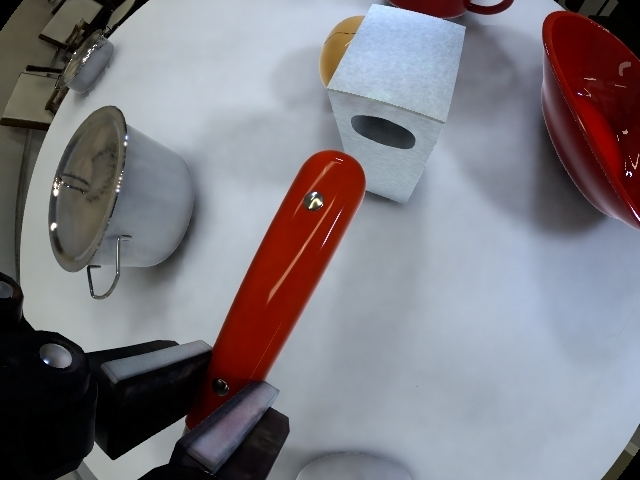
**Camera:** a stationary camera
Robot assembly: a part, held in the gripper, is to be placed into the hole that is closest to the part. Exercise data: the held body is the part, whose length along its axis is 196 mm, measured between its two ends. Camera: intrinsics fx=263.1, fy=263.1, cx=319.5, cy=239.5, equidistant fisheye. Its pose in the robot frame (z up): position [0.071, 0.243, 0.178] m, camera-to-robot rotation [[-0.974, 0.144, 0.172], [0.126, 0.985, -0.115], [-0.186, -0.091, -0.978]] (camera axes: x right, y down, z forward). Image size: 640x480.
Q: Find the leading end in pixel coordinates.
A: (346, 157)

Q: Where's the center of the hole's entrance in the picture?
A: (382, 132)

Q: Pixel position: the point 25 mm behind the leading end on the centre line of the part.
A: (302, 239)

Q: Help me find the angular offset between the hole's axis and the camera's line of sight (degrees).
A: 62

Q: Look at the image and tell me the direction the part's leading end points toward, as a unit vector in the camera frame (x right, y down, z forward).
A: [0.45, -0.88, 0.12]

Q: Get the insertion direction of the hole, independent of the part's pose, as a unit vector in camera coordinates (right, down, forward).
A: [0.38, -0.93, 0.01]

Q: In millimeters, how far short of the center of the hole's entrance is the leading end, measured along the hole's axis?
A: 13 mm

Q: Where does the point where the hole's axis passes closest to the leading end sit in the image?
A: (368, 170)

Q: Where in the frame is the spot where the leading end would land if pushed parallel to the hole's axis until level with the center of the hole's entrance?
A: (361, 119)

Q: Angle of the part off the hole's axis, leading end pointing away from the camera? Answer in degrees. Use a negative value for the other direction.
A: 6

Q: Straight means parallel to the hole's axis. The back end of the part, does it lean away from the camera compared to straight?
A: No

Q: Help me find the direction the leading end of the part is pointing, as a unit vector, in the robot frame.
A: [-0.55, -0.83, -0.12]

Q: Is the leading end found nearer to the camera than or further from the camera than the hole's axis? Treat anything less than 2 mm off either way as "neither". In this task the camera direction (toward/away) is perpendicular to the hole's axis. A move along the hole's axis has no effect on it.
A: nearer

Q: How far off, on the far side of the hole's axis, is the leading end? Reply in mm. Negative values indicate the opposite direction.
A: -3

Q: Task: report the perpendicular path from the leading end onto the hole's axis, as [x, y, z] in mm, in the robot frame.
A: [-5.5, 3.1, -4.3]

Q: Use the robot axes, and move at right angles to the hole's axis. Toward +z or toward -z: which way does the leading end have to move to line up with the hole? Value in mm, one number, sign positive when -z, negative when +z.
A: 4

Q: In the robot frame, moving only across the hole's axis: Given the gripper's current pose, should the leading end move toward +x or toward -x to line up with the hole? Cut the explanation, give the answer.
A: -x

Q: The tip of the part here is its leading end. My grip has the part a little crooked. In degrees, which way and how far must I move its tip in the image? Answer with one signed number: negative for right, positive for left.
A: 5°

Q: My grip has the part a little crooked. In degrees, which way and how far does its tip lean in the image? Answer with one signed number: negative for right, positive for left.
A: -5°

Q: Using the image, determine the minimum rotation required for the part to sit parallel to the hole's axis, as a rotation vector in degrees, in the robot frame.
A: [-6, 4, 4]
